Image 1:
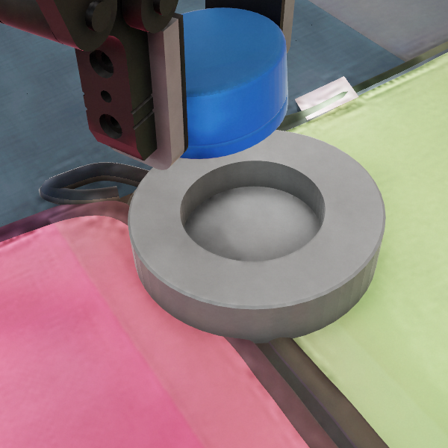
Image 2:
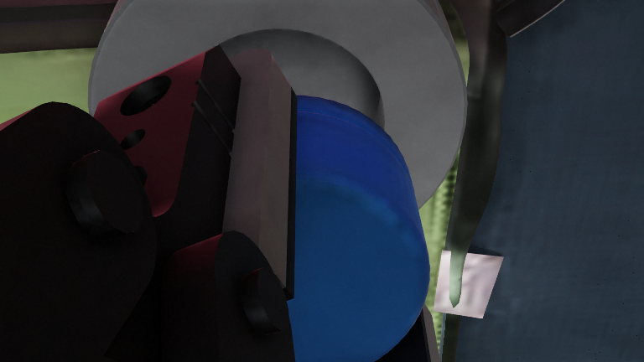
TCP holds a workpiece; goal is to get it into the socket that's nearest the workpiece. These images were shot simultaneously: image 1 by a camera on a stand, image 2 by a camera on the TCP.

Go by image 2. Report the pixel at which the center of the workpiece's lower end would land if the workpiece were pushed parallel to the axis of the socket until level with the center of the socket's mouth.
(283, 70)
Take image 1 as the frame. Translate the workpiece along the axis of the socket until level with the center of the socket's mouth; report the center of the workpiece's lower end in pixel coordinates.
(212, 221)
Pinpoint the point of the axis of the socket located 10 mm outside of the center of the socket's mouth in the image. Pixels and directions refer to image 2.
(278, 154)
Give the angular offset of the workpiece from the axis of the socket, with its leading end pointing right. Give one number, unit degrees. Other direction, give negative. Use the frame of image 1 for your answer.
2
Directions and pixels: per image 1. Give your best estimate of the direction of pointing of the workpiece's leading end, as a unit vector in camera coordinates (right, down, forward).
[0.22, 0.67, 0.71]
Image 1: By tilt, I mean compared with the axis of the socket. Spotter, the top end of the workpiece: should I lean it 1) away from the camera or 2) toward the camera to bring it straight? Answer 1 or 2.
2
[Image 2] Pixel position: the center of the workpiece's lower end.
(279, 206)
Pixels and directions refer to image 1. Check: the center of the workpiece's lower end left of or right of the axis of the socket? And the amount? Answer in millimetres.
12 mm left
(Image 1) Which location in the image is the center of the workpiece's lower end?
(207, 112)
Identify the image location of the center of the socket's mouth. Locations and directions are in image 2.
(279, 125)
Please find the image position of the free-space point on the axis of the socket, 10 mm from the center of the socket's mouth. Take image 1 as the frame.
(251, 184)
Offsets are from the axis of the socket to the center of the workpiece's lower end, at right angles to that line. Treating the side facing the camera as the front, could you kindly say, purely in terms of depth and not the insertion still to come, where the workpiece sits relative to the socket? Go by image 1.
In front of it
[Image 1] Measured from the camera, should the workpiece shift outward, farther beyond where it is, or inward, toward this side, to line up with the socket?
Outward
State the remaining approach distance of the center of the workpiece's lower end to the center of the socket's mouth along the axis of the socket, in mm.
41 mm
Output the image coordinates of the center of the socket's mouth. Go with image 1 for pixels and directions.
(251, 208)
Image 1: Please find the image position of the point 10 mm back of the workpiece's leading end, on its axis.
(203, 79)
